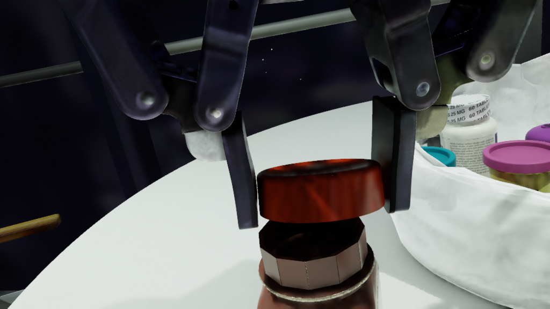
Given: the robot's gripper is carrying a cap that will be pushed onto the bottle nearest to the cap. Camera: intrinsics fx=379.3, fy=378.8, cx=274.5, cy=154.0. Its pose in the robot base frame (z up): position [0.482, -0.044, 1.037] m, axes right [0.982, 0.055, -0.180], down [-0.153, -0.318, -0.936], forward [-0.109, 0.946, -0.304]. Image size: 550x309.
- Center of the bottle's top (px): (309,228)
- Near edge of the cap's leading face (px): (326,223)
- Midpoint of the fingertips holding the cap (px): (319,213)
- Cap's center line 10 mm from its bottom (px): (318,179)
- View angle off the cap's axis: 77°
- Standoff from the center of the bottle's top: 7 mm
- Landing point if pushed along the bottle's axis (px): (323,222)
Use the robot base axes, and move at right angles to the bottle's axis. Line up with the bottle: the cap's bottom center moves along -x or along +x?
-x
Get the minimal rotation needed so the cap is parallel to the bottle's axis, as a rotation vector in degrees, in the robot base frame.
[13, -4, 0]
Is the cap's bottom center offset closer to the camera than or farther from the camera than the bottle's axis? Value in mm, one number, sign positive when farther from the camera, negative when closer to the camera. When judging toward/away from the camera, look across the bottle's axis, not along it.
3
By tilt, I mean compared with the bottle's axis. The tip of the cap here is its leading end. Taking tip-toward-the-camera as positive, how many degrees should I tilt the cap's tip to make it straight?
-13 degrees
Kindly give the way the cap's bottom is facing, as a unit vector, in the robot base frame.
[-0.06, -0.23, -0.97]
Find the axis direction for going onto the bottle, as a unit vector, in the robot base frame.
[0.00, 0.00, -1.00]
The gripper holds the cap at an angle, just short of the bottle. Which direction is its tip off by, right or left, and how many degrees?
Left, 4 degrees
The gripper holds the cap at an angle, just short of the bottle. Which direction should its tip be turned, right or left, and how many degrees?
Right, 4 degrees
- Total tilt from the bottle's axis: 14°
